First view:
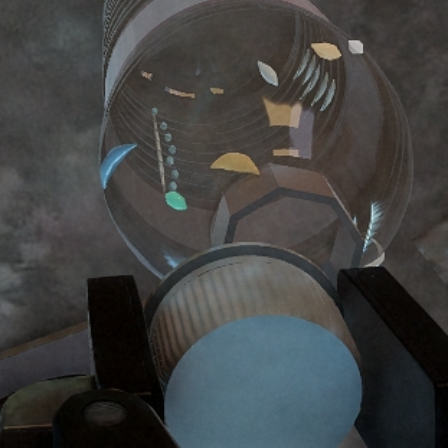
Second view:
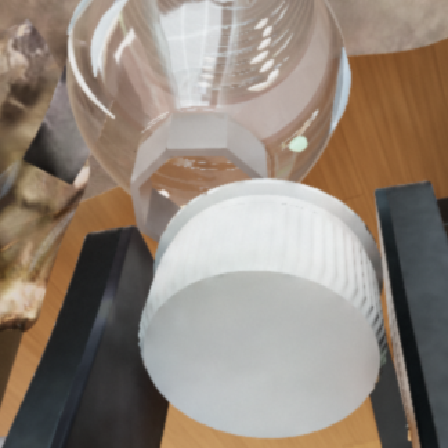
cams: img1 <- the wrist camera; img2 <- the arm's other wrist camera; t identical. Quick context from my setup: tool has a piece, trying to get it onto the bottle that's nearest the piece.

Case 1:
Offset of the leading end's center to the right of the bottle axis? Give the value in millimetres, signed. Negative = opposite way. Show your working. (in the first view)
Leading end at (240, 332), bottle at (291, 255)
Gap along the axis ≈ 22.1 mm
Pushed straight on, it lands at (224, 268)
Its miss has a component of 67.2 px left
Scale that way ≈ 6.03 px/mm
Offset = 67.2 / 6.03 = 11.1 mm
So: -11.1
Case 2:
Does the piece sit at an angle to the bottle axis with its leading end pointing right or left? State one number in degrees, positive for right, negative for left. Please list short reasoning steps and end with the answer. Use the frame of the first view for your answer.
Leading end at (240, 332)
10 mm back along its center line: (254, 374)
If it were straight, that would be at (249, 367)
The difference has a component of 3.1 px right
At about 7.22 px/mm, that's 3.1 / 7.22 = 0.4 mm
Its rear end leans asin(0.4 / 10) = 2° that way, so its leading end points left
So: -2
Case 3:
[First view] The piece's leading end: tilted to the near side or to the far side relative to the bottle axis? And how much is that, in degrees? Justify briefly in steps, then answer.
Leading end at (240, 332)
10 mm back along its center line: (254, 374)
If it were straight, that would be at (249, 367)
The difference has a component of 8.8 px to the far side
At about 6.57 px/mm, that's 8.8 / 6.57 = 1.3 mm
Its rear end leans asin(1.3 / 10) = 7° that way, so its leading end points to the near side
So: 7° to the near side
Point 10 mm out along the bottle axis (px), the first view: (301, 281)
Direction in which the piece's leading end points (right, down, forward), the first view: [-0.03, -0.33, 0.94]
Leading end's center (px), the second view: (268, 276)
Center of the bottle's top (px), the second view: (201, 206)
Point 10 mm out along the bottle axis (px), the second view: (198, 244)
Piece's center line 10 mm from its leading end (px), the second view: (263, 328)
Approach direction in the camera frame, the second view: [-0.04, -0.62, 0.78]
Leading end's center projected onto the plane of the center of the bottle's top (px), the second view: (261, 183)
